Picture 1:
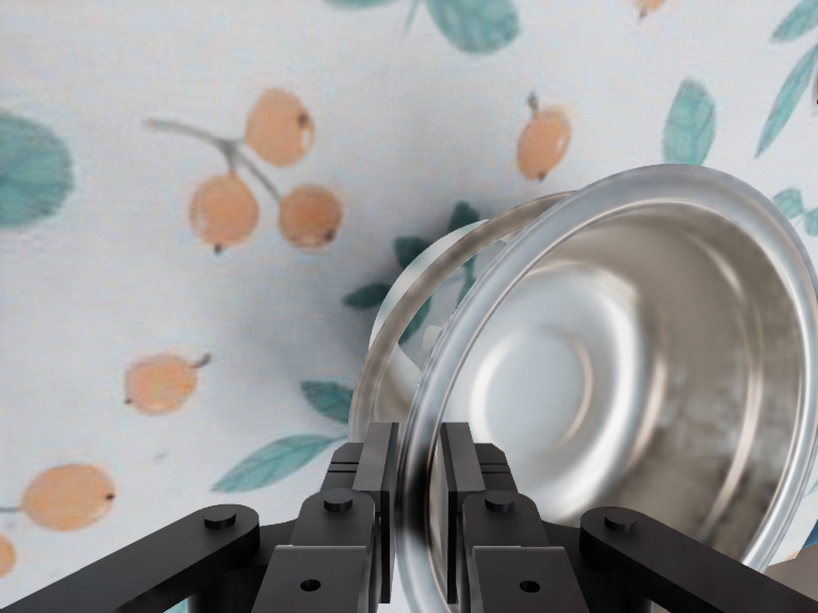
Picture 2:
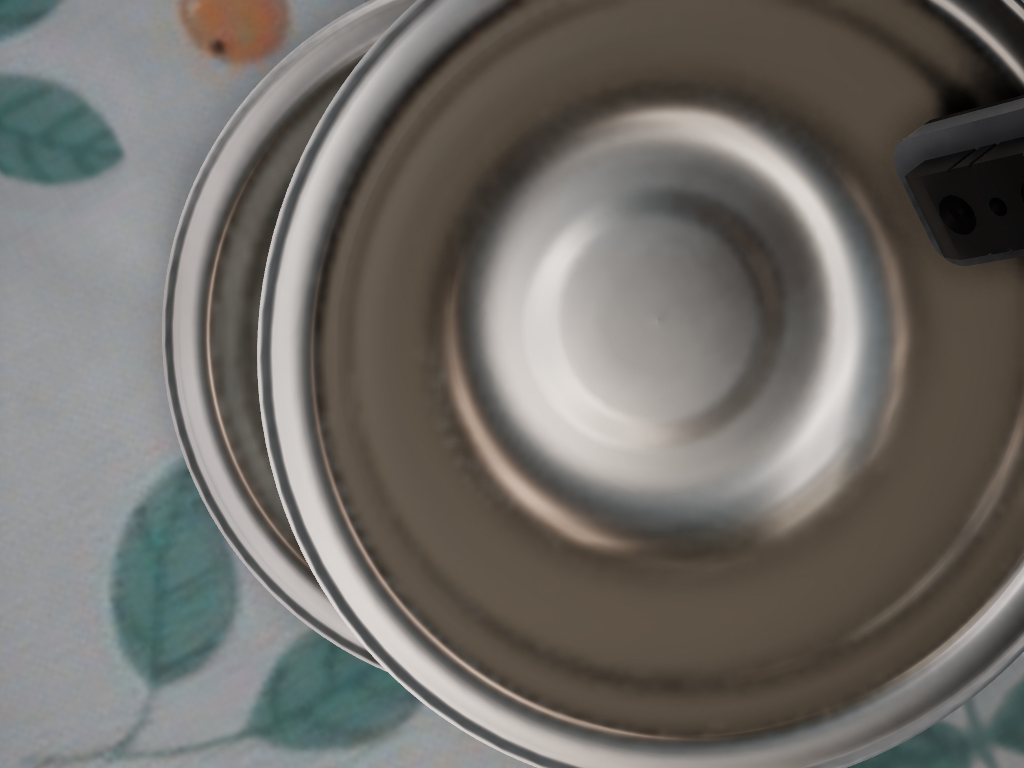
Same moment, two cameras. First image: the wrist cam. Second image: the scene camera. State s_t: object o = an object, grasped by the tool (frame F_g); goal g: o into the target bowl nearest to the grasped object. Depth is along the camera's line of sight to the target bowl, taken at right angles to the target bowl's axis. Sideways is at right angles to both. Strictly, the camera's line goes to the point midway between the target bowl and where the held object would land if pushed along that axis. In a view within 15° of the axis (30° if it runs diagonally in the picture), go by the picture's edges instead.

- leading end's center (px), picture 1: (533, 395)
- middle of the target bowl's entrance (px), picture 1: (534, 382)
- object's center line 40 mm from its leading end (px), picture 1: (634, 445)
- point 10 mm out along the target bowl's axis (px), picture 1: (553, 399)
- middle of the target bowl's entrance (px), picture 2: (533, 325)
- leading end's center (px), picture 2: (655, 318)
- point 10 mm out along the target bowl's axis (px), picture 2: (533, 319)
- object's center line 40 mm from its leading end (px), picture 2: (713, 351)
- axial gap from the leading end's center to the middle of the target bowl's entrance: 19 mm
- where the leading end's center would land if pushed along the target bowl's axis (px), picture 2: (649, 330)
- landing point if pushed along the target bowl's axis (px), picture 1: (497, 361)
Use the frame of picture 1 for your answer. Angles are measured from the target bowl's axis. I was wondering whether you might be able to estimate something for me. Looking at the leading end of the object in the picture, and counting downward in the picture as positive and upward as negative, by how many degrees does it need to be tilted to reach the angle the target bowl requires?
-12°
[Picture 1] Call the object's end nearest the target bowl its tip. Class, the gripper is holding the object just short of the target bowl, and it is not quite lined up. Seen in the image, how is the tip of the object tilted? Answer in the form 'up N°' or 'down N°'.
down 12°
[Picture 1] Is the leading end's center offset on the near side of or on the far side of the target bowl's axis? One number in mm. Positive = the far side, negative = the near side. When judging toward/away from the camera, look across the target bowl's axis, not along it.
-20
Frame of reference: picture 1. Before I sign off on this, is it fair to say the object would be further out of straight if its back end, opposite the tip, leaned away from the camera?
No
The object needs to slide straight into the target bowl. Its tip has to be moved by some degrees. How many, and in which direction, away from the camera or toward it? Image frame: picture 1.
12 degrees, toward the camera.
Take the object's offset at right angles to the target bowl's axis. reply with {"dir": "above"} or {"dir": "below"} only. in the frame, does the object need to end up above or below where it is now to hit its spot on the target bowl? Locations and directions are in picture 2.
{"dir": "above"}
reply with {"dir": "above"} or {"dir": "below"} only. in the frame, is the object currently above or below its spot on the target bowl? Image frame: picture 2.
{"dir": "below"}
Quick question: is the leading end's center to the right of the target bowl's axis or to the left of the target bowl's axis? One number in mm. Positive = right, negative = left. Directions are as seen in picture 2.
21
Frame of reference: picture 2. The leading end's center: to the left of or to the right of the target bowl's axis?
right
